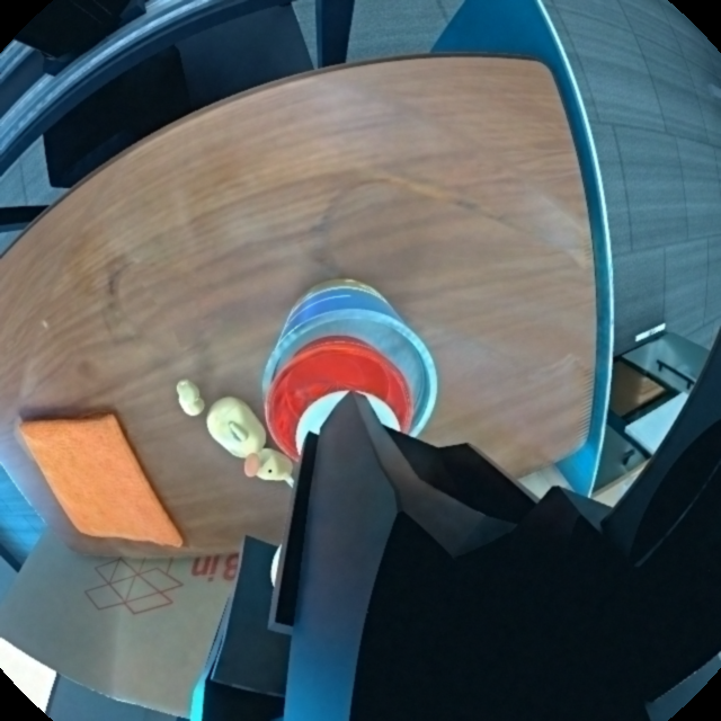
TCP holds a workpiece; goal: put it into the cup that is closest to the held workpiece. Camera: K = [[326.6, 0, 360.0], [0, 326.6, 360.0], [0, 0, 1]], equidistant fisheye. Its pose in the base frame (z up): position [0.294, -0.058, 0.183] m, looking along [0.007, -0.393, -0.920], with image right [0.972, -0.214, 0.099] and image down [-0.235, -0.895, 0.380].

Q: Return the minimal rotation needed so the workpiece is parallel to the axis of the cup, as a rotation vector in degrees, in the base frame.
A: [7, 0, 0]
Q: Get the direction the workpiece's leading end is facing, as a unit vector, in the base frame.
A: [-0.01, -0.11, -0.99]
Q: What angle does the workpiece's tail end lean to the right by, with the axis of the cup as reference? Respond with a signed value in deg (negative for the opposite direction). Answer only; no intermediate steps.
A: -1
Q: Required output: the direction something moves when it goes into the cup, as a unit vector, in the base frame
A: [0.00, 0.00, -1.00]
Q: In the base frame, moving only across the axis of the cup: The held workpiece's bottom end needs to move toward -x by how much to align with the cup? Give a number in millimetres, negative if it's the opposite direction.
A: 2.0
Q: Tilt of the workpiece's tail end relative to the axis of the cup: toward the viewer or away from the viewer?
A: toward
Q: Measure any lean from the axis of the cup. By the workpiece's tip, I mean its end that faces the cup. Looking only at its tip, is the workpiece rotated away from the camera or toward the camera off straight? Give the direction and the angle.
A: Away from the camera, 6°
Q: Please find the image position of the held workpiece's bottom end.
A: (348, 437)
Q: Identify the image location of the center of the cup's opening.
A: (339, 417)
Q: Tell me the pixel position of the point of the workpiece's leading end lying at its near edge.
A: (344, 389)
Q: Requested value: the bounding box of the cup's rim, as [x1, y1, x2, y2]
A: [271, 354, 406, 468]
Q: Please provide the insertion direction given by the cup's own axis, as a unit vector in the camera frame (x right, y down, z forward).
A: [-0.10, -0.38, 0.92]
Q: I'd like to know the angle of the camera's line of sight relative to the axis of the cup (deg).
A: 32
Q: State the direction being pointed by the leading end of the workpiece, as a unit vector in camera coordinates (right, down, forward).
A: [-0.08, -0.27, 0.96]
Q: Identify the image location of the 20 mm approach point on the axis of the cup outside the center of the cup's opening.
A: (343, 458)
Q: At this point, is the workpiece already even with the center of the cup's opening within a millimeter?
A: no
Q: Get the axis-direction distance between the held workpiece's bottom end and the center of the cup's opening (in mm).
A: 11.9
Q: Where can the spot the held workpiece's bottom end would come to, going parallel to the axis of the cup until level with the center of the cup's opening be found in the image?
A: (345, 415)
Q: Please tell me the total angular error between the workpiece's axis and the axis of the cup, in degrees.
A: 7
